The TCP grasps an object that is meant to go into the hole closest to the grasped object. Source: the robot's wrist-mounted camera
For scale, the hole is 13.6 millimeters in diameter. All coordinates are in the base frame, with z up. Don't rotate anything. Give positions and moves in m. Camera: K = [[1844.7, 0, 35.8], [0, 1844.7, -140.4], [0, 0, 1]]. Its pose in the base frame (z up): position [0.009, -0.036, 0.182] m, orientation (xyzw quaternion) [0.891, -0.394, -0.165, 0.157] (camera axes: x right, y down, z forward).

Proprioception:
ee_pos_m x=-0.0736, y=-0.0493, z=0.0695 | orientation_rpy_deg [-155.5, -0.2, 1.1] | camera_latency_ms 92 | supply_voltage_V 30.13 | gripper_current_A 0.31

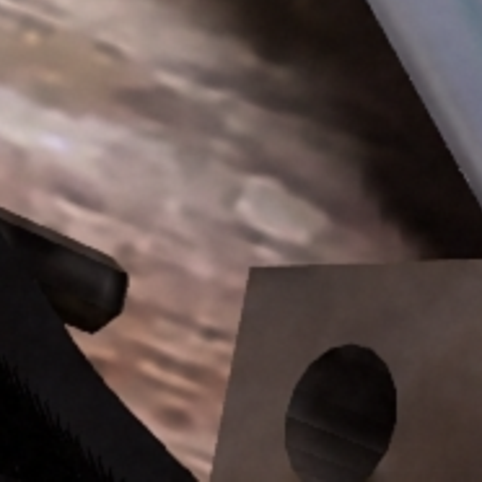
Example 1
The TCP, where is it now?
x=-0.0736, y=-0.0493, z=0.0695
